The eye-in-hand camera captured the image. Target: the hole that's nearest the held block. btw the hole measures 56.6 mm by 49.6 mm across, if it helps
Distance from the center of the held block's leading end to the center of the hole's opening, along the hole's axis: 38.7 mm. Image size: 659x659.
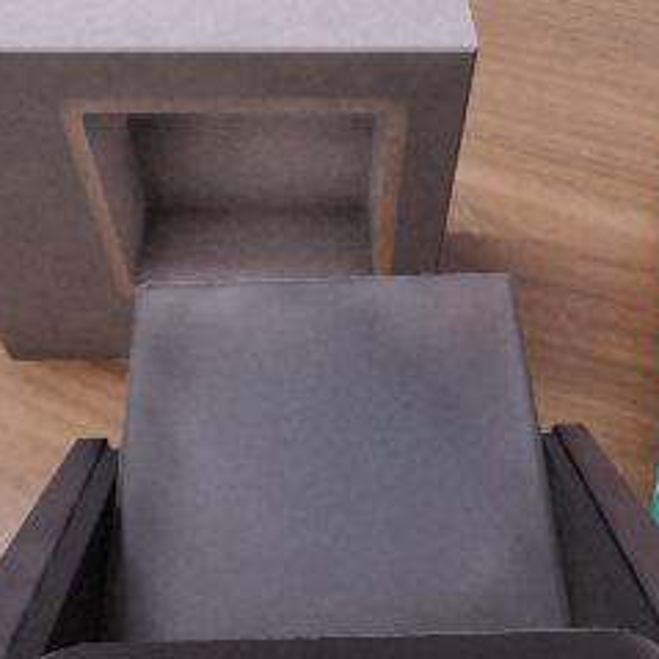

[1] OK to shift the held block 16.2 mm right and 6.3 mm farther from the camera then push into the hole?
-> No. That move goes the wrong way. Tilt the held block's rear end 9.8° closer to the camera, pivoting on its leading end. Move the held block 16.2 mm left and 6.3 mm farther from the camera. Then guide it straight in.
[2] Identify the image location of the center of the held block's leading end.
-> (327, 345)
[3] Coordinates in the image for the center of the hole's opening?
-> (244, 209)
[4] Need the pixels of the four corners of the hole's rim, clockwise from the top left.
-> (79, 112), (388, 112), (373, 285), (131, 286)
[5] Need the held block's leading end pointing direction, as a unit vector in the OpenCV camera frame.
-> [-0.03, -0.87, 0.49]
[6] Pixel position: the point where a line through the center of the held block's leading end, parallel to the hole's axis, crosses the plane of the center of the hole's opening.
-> (324, 190)
